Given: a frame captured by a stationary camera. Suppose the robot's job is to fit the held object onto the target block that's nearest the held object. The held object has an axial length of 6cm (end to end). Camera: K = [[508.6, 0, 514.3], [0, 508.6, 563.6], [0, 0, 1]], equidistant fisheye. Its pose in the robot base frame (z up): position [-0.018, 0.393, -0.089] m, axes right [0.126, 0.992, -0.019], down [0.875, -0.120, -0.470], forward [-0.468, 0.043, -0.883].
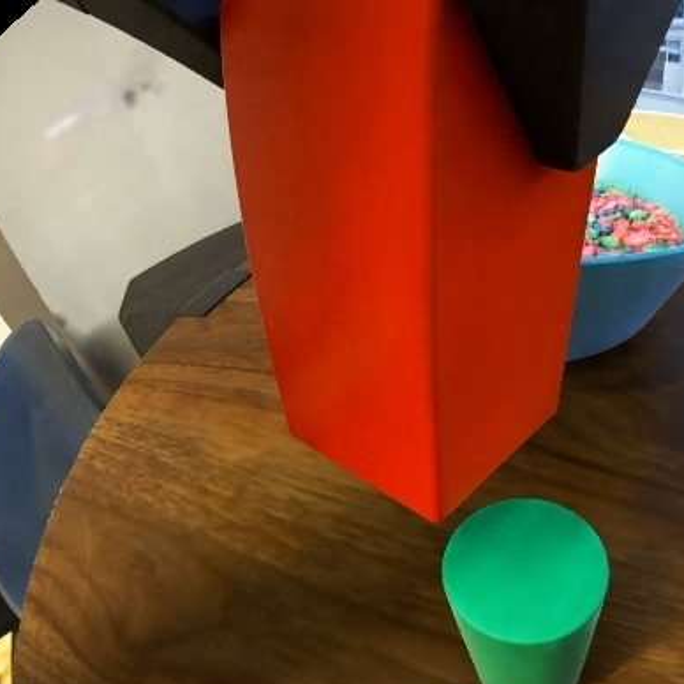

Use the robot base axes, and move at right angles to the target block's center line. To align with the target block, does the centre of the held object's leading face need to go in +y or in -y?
+y
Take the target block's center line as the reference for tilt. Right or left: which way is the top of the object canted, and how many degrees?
Right, 7 degrees
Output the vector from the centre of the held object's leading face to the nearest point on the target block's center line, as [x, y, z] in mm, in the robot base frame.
[13.6, 12.9, 0.0]
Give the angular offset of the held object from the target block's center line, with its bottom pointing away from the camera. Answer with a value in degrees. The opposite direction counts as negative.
-8
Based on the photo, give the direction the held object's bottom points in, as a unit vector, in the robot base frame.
[0.13, -0.12, -0.98]
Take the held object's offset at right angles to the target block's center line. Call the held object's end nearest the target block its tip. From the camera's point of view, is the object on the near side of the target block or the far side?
The far side.
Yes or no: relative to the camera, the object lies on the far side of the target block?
Yes
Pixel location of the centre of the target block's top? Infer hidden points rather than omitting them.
[525, 564]
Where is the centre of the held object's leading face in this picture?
[424, 422]
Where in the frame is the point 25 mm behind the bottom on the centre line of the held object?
[421, 260]
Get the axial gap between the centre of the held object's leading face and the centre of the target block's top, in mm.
22.4
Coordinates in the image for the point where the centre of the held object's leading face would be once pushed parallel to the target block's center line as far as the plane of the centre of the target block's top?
[444, 507]
